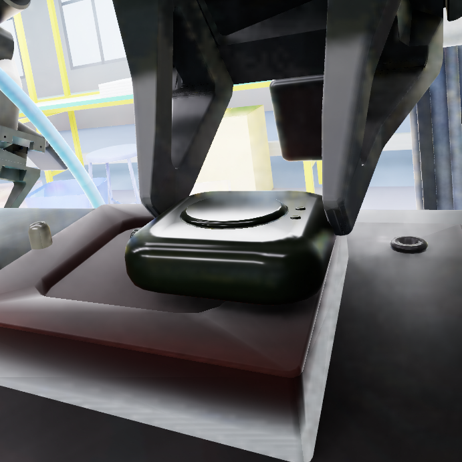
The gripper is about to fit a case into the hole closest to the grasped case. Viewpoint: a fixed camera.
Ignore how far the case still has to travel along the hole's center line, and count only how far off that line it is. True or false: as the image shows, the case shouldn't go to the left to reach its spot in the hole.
False
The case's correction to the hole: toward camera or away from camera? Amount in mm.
Away from camera, 12.7 mm.
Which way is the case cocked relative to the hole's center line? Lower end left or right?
Left
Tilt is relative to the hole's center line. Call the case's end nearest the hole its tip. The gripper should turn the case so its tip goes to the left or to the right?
So the tip goes to the right.
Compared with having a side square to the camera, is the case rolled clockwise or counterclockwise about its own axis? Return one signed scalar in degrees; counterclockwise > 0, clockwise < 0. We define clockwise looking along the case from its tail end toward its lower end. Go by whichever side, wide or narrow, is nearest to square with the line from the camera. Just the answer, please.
-18
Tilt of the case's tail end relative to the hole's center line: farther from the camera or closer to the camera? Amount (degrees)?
Farther, 2°
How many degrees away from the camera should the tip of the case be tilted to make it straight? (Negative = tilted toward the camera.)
2°
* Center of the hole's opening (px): (158, 252)
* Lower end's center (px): (237, 256)
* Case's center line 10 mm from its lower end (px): (232, 213)
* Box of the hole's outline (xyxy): [19, 215, 275, 317]
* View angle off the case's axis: 68°
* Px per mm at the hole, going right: 3.9
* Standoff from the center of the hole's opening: 2.1 mm
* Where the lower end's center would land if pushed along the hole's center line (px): (238, 265)
